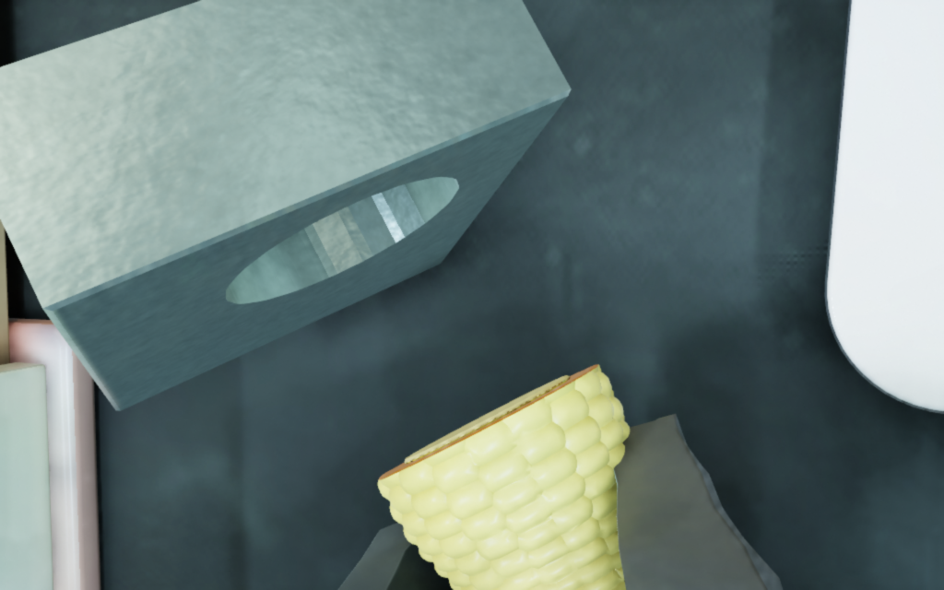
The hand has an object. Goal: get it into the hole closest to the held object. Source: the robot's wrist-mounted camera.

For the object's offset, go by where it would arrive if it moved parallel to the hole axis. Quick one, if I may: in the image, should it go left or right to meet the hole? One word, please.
left
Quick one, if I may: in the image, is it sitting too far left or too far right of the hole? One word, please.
right
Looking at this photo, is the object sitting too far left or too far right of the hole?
It's sitting too far right.
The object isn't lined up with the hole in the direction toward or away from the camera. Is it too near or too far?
Too near
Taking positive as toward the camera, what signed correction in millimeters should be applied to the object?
-3 mm
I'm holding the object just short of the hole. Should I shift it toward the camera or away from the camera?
I should shift it away from the camera.
